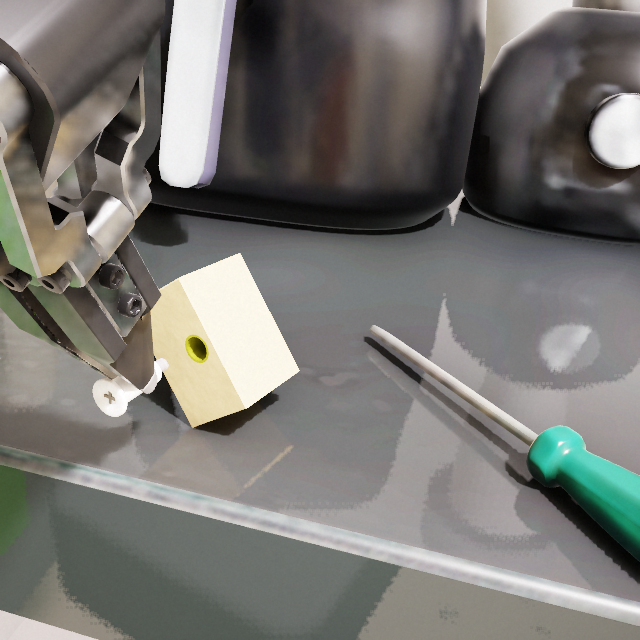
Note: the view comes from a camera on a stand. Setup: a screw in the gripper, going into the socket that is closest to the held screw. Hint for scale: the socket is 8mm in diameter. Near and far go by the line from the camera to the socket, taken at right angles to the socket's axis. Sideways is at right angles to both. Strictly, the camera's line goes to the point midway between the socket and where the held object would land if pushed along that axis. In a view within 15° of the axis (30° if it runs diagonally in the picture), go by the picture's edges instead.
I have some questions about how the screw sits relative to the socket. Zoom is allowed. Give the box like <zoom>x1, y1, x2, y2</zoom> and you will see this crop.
<zoom>60, 250, 270, 460</zoom>
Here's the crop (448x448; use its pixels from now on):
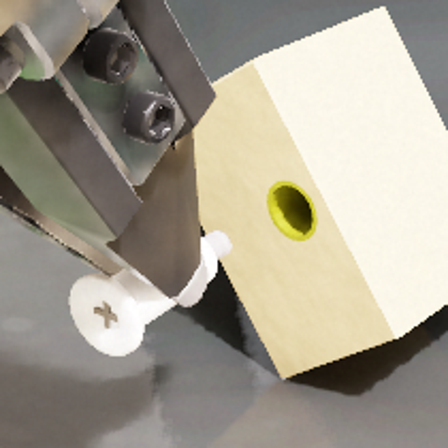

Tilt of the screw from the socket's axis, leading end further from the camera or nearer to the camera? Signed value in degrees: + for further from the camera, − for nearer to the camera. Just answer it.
4

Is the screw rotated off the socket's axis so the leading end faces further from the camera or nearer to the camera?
Further

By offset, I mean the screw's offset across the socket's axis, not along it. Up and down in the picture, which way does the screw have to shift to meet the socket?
Down

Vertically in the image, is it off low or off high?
High

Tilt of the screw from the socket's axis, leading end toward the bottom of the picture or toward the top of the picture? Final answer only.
Up

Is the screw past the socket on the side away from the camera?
No

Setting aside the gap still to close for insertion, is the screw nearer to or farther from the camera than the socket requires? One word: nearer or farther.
nearer

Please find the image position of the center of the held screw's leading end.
(221, 241)

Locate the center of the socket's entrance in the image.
(291, 211)

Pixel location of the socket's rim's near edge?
(308, 202)

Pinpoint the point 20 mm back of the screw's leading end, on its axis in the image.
(121, 305)

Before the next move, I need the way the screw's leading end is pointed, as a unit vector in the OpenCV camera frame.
[0.44, -0.35, 0.83]

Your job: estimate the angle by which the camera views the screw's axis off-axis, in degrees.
47 degrees

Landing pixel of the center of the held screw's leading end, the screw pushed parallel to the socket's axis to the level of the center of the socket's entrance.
(300, 199)
